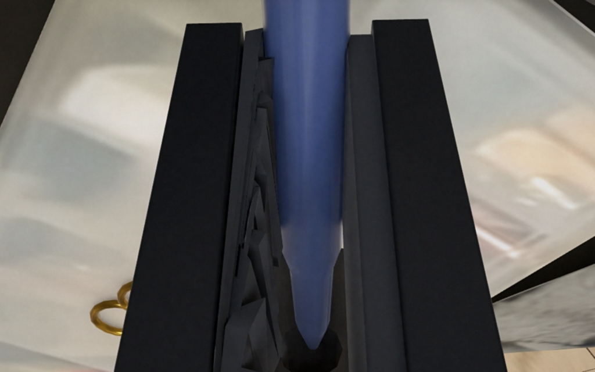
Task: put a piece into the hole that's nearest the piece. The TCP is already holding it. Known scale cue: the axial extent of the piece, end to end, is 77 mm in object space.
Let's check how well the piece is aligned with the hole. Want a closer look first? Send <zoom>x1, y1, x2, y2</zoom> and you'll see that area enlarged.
<zoom>230, 152, 450, 372</zoom>
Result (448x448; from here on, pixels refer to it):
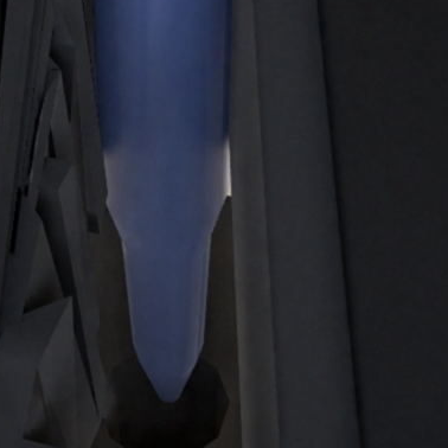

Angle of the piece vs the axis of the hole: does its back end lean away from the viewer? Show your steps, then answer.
Leading end at x=169, y=393
30 mm back along its center line: x=164, y=156
If it were straight, that would be at x=159, y=183
The difference has a component of 27.3 px away from the viewer
At about 10.72 px/mm, that's 27.3 / 10.72 = 2.5 mm
Its back end leans asin(2.5 / 30) = 5° that way, so its leading end points toward the viewer
Answer: Yes

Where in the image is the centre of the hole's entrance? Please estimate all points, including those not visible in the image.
x=164, y=402

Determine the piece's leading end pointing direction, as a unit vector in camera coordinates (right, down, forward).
[0.03, 0.75, 0.66]

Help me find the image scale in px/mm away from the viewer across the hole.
10.0

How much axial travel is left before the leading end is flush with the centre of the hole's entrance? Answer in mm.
1.9 mm

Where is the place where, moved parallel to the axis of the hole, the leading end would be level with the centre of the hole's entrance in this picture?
x=169, y=403

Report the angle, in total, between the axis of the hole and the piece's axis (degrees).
5°

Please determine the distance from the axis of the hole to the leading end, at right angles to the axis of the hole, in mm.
0.5 mm
